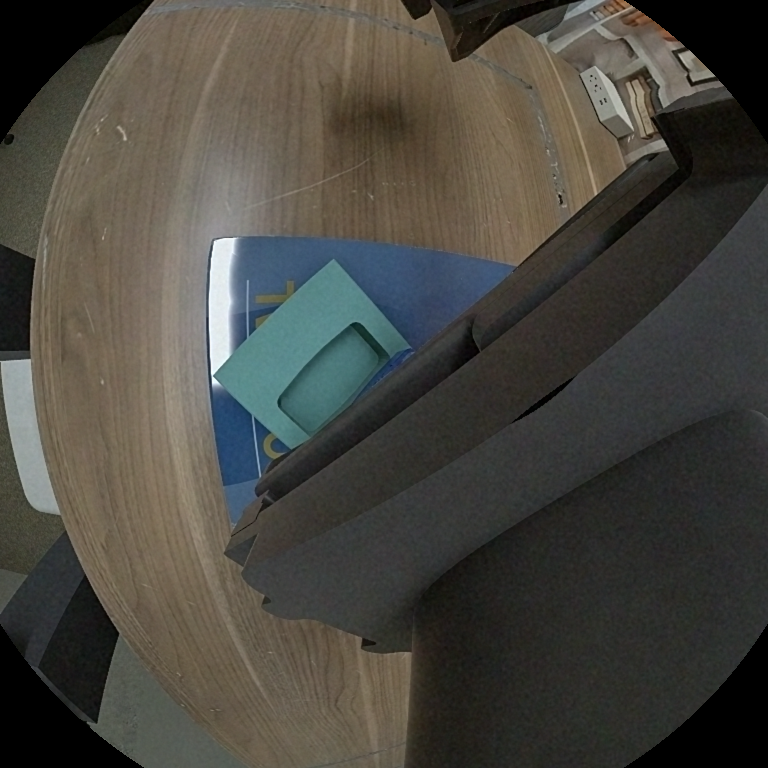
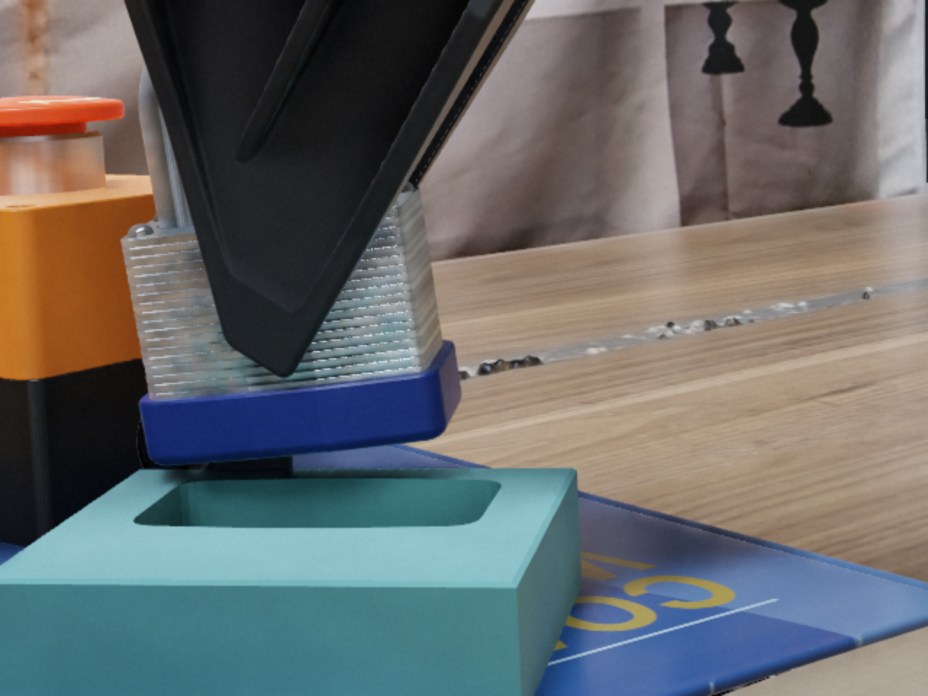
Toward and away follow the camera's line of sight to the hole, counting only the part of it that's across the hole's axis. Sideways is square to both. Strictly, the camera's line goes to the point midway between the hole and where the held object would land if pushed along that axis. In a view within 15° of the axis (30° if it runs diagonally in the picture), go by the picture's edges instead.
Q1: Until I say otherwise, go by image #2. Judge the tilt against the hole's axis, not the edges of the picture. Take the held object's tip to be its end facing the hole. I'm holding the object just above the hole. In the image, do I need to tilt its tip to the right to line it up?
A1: No
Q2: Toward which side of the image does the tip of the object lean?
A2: Right
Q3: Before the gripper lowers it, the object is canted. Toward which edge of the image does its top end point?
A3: Left
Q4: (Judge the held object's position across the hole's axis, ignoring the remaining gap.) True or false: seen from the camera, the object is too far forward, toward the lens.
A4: False
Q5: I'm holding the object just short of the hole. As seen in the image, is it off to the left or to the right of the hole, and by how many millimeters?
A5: To the left, 1 mm
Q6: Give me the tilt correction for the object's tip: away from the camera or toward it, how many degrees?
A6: Toward the camera, 3°
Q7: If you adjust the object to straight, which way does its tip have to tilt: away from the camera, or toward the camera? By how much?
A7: Toward the camera, 3 degrees
